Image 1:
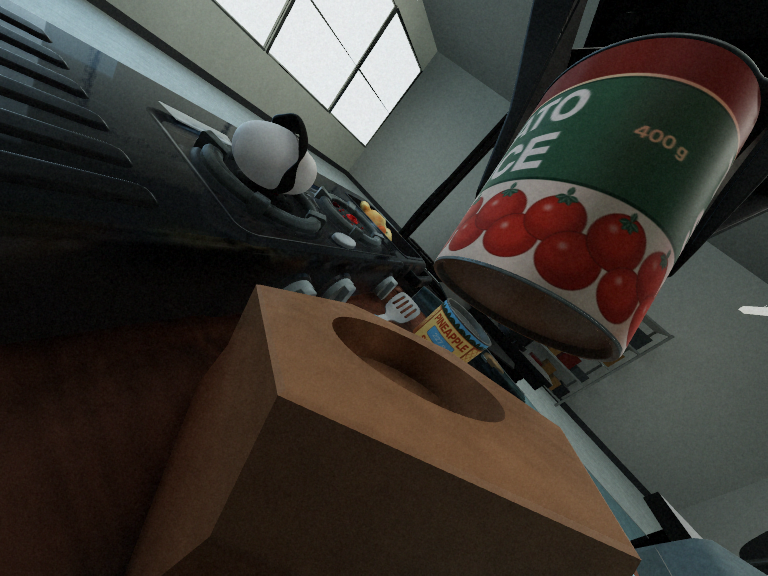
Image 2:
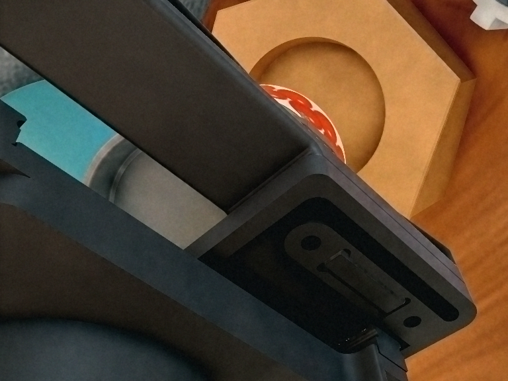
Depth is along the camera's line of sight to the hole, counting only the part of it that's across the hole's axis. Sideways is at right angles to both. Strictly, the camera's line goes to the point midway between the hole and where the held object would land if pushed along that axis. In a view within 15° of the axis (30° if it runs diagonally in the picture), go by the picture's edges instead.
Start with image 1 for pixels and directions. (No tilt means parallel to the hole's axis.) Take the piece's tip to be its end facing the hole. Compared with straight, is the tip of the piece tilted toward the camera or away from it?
The tip is tilted 8.4° toward the camera.
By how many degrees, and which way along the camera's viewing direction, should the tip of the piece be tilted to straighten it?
8.4° away from the camera
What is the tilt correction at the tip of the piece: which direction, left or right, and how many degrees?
Right, 5.2°
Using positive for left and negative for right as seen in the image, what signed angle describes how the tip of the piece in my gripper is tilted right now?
5.2°
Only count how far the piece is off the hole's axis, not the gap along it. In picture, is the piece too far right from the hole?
Yes
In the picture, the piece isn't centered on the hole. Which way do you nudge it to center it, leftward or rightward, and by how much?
Leftward, 21.5 mm
